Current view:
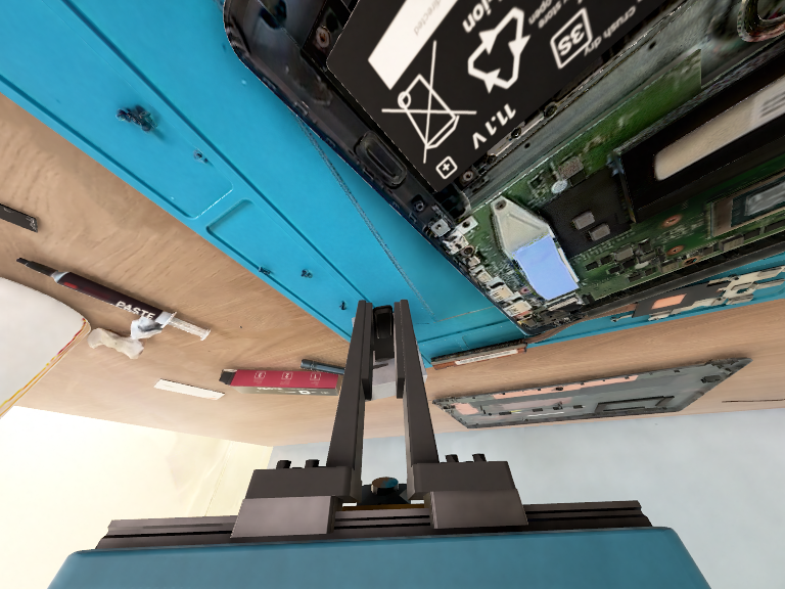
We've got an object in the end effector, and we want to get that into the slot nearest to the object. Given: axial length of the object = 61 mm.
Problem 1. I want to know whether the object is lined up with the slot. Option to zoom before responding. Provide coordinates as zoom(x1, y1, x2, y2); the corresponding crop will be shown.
zoom(330, 290, 440, 400)
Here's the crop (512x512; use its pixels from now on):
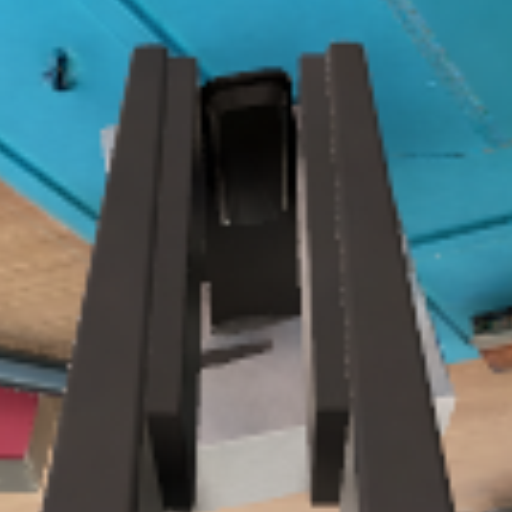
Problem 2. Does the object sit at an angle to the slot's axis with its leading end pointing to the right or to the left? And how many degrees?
right, 1.0°
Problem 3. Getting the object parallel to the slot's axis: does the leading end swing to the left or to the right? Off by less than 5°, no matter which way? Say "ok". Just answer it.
ok
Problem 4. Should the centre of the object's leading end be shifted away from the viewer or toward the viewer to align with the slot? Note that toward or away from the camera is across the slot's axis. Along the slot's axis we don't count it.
toward
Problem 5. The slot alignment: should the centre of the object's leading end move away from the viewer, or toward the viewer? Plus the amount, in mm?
toward, 3.9 mm
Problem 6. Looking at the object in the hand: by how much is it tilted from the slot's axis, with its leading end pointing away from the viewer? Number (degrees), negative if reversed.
-0.7
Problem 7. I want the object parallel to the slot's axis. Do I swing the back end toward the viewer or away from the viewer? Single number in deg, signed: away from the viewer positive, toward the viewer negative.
-0.7
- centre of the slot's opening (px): [221, 356]
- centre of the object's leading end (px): [259, 327]
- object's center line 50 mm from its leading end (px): [250, 137]
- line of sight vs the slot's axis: 23.2°
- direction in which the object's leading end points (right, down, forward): [0.00, 0.66, 0.75]
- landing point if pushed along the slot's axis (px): [259, 329]
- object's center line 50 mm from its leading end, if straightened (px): [258, 141]
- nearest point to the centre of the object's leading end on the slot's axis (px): [221, 354]
